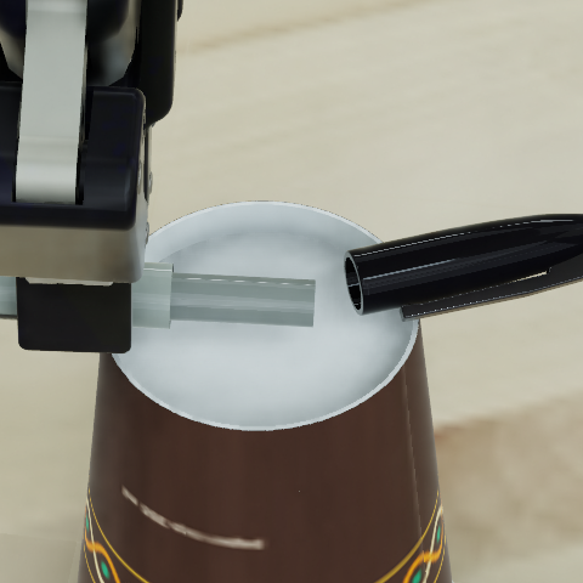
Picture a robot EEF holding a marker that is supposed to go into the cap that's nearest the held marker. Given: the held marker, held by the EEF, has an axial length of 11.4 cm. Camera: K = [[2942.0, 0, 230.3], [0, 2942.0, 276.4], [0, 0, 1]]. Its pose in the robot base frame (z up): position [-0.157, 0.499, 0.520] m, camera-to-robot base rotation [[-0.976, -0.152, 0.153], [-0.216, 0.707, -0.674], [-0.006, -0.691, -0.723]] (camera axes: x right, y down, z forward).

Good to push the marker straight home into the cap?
No. Swing the marker's back end 15.2° toward the bottom of the picture and 10.3° to the near side, pivoting on its leading end. Shift the marker 2 mm toward the top of the picture and 7 mm to the far side. Then push it straight in.
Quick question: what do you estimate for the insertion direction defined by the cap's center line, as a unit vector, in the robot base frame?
[-0.88, -0.47, 0.01]
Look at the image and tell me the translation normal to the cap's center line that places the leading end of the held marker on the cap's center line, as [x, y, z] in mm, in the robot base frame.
[2.9, -5.6, -3.9]
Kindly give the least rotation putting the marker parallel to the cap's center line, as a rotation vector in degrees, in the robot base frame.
[-1, 2, 18]
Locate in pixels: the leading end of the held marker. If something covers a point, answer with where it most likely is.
(314, 303)
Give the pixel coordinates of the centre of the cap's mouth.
(353, 283)
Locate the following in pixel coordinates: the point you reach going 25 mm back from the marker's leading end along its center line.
(180, 296)
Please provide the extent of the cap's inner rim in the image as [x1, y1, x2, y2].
[345, 257, 361, 309]
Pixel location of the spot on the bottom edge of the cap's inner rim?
(359, 310)
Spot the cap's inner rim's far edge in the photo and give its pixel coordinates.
(347, 284)
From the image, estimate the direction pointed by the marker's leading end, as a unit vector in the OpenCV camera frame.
[1.00, 0.05, -0.01]
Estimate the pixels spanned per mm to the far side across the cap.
1.1
